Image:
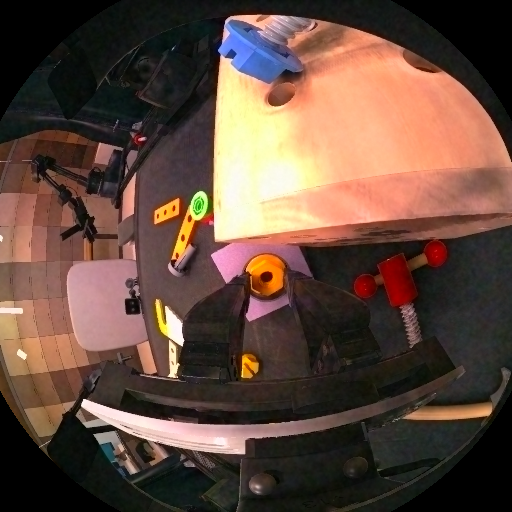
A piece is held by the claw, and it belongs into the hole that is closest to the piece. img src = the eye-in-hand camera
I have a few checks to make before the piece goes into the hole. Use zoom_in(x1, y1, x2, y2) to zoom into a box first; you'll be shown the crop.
zoom_in(210, 210, 310, 310)
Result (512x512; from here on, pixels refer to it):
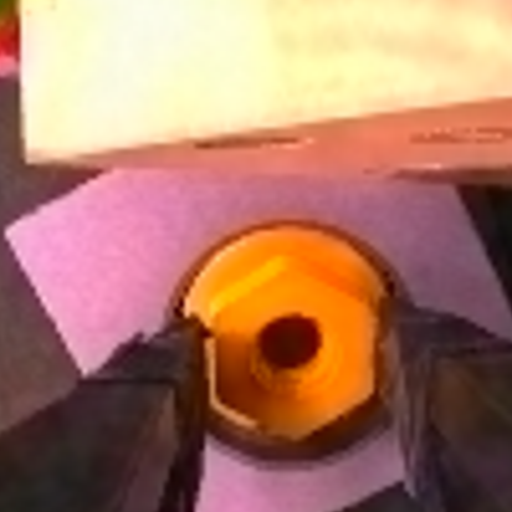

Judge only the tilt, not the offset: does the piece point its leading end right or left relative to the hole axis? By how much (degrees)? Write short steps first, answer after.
Leading end at (288, 331)
10 mm back along its center line: (292, 350)
If it were straight, that would be at (291, 349)
The difference has a component of 1.1 px right
At about 6.63 px/mm, that's 1.1 / 6.63 = 0.2 mm
Its back end leans asin(0.2 / 10) = 1° that way, so its leading end points left
Answer: 1° left

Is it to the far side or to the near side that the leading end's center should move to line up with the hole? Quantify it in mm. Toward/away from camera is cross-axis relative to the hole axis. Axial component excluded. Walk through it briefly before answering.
Leading end at (288, 331), hole at (291, 350)
Gap along the axis ≈ 3.2 mm
Pushed straight in, it lands at (287, 326)
Its miss has a component of 24.6 px to the near side
Scale that way ≈ 5.85 px/mm
Offset = 24.6 / 5.85 = 4.2 mm
Answer: 4.2 mm to the far side

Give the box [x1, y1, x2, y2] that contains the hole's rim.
[169, 230, 411, 463]

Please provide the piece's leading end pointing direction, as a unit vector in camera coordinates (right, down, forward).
[-0.01, -0.20, 0.98]
